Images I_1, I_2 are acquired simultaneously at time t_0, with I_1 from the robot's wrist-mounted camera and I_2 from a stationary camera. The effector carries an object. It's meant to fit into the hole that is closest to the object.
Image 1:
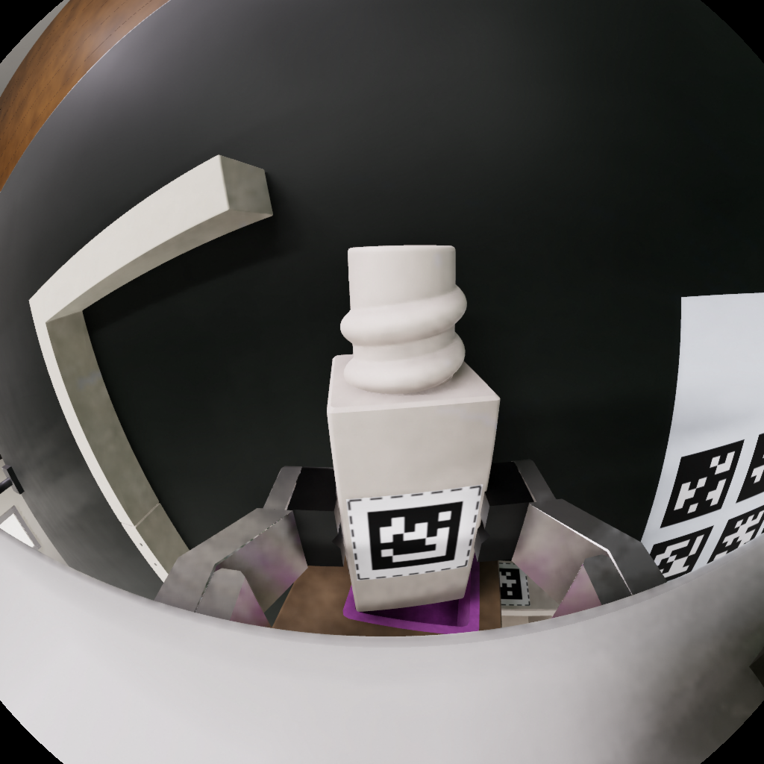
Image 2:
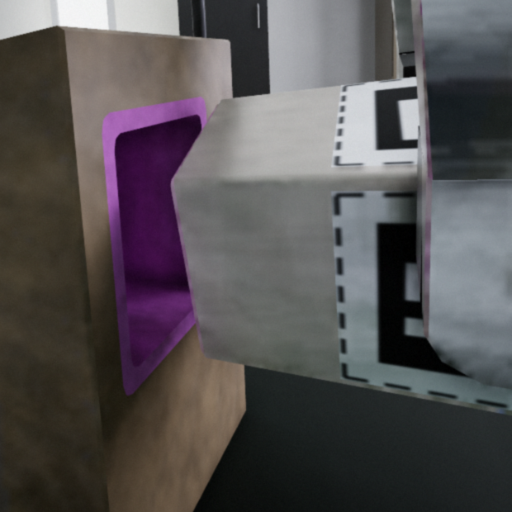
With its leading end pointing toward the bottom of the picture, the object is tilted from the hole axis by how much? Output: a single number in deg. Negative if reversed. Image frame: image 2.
2
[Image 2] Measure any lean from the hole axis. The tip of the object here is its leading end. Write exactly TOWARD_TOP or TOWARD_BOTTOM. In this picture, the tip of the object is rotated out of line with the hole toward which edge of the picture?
TOWARD_BOTTOM
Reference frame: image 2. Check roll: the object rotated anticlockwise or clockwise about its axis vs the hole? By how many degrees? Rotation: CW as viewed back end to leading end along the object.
anticlockwise, 17 degrees
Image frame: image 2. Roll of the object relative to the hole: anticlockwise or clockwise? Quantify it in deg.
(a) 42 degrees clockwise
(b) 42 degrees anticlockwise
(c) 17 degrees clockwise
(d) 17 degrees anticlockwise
d
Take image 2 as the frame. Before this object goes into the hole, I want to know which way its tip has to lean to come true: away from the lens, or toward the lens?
Away from the lens
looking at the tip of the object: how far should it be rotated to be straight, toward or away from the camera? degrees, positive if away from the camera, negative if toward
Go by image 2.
+4°
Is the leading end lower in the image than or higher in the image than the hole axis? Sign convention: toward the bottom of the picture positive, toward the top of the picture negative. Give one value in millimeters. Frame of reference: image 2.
-1.4
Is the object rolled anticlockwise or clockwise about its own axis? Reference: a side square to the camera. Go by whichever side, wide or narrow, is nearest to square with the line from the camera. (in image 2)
anticlockwise
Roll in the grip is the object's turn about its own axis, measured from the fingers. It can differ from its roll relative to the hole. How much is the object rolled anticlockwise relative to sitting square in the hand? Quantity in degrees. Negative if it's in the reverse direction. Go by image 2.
7
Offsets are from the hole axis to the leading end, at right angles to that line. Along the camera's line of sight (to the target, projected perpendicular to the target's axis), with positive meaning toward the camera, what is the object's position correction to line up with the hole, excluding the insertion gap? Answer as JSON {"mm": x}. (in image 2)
{"mm": 4.7}
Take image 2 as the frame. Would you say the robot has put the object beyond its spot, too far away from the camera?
Yes
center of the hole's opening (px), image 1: [418, 577]
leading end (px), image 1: [403, 567]
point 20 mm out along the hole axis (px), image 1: [425, 535]
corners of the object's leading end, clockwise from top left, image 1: [352, 536], [440, 527], [464, 599], [356, 613]
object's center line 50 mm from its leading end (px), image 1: [404, 425]
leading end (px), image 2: [209, 220]
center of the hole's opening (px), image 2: [170, 227]
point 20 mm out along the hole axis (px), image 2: [324, 237]
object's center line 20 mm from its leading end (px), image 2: [370, 224]
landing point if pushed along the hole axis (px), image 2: [182, 219]
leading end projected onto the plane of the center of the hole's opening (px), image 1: [402, 575]
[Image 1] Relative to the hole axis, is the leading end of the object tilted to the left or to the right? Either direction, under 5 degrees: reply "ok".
ok
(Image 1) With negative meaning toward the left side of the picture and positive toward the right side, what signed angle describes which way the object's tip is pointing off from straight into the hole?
+4°
